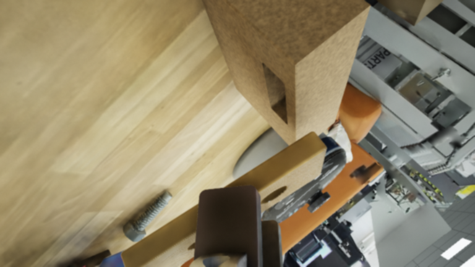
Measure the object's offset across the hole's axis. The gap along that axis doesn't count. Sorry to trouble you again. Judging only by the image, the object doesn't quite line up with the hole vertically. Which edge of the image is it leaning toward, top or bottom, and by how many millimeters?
Bottom, 32.4 mm
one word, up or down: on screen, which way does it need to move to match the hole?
up
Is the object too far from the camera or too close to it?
Too close to the camera, by 7.6 mm.
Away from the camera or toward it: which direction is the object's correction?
Away from the camera.
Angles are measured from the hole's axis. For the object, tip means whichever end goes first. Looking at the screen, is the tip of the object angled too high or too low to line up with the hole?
Too low
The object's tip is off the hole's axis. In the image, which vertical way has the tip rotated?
Down
